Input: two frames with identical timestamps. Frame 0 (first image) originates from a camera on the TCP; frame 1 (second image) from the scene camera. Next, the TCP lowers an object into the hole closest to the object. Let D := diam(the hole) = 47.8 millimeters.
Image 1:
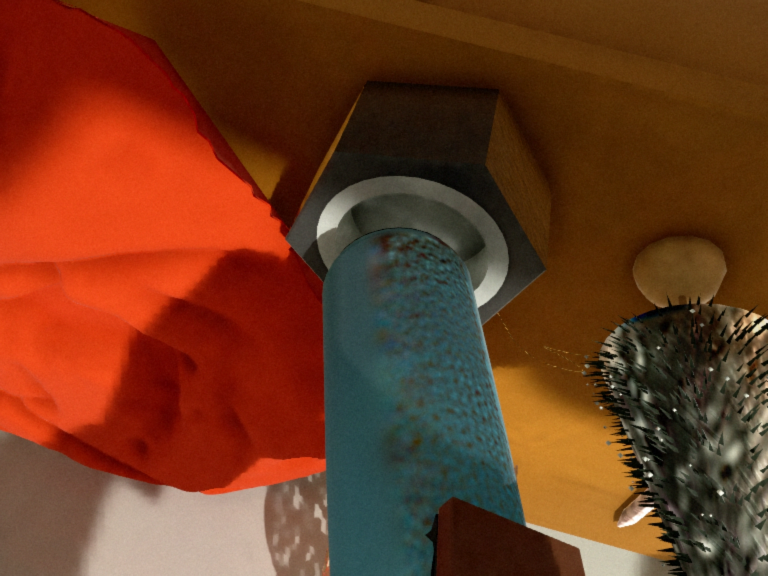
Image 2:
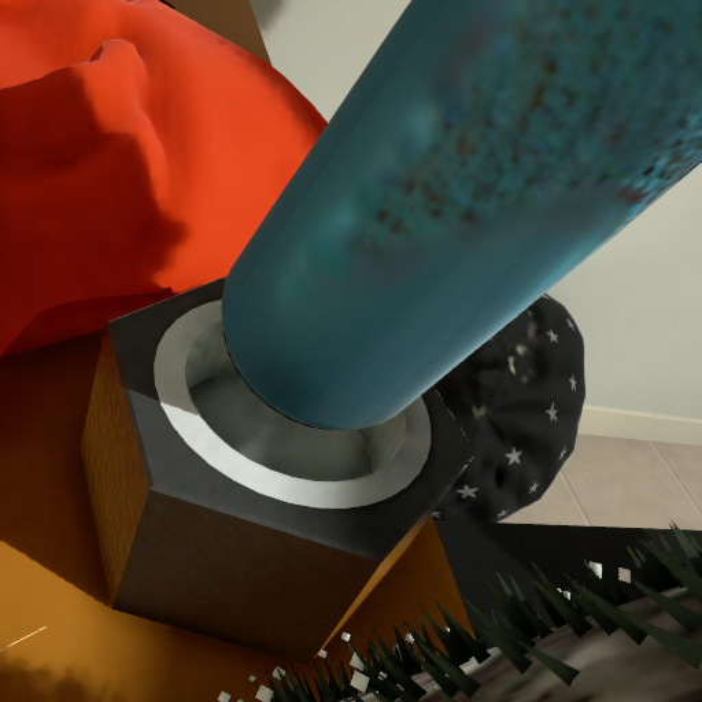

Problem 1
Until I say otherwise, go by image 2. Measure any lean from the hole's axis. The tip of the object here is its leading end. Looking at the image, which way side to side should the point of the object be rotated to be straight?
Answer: Right
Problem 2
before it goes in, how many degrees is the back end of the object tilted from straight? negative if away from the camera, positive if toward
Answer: +12.0°
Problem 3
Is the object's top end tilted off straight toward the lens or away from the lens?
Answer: Toward the lens, 12.0 degrees.
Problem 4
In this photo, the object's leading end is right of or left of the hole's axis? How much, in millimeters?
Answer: Left, 2 mm
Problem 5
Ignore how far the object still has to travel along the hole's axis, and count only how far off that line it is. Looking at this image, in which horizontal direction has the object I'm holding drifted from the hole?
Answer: To the left.
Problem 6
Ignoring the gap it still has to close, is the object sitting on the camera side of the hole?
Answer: No
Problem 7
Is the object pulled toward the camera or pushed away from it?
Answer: pushed
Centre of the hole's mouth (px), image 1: [410, 255]
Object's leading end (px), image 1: [394, 276]
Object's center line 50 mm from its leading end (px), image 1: [412, 418]
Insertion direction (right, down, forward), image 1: [0.22, -0.72, 0.66]
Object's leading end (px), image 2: [311, 344]
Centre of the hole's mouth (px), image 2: [300, 388]
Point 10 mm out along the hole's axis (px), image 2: [316, 353]
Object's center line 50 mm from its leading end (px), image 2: [463, 177]
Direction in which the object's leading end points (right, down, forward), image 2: [-0.50, 0.50, 0.71]
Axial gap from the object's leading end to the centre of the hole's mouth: 10 mm
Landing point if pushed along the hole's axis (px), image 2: [296, 378]
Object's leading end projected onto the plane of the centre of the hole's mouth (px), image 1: [401, 254]
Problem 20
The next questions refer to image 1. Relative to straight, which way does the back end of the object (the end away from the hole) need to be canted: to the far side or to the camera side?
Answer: Far side
